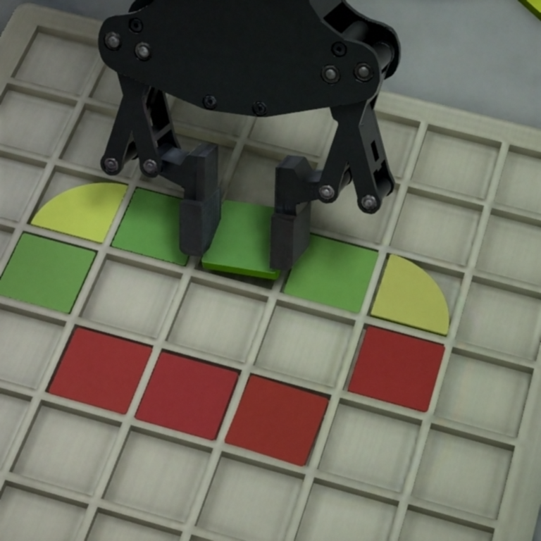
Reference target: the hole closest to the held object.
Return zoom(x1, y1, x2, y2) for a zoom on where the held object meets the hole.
zoom(150, 140, 380, 370)
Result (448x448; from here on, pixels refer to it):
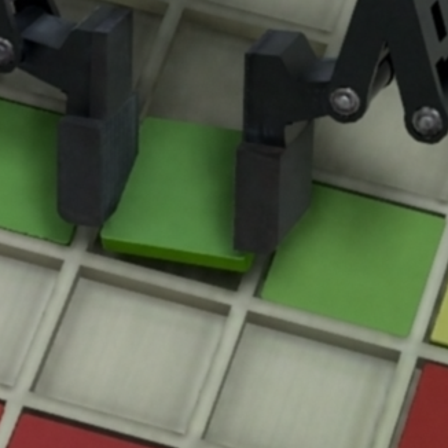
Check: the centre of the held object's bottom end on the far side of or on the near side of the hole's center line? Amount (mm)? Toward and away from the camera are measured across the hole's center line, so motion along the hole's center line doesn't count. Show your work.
Bottom at [197, 199], hole at [184, 210]
Gap along the axis ≈ 4.3 mm
Pushed straight in, it lands at [196, 214]
Its miss has a component of 3.3 px to the near side
Scale that way ≈ 4.77 px/mm
Offset = 3.3 / 4.77 = 0.7 mm
=> Near side, 0.7 mm
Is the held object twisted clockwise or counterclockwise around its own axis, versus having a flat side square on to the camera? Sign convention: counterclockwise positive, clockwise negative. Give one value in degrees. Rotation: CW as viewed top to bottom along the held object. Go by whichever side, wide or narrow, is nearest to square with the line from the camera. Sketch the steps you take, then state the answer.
Across its bottom, its midline runs from [125, 188] to [270, 210]
Square to the camera, that would run from [123, 219] to [271, 179]
So it's rolled about 29° clockwise
=> -29
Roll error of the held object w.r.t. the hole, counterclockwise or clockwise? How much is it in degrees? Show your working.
Across its bottom, its midline runs from [125, 188] to [270, 210]
Matched to the hole, that would run from [125, 188] to [270, 210]
So it's rolled about 0°
=> 0°
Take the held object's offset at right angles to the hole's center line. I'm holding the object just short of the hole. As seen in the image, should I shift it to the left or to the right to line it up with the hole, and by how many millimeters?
To the left, 2.1 mm
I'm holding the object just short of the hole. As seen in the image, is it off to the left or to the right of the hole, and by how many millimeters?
To the right, 2.1 mm
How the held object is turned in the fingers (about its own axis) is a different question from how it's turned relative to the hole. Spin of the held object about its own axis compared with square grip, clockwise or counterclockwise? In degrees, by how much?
0°
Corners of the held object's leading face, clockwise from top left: [148, 128], [291, 150], [248, 272], [102, 249]
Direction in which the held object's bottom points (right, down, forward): [0.15, 0.58, 0.80]
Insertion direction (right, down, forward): [-0.04, 0.58, 0.81]
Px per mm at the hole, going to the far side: 4.8
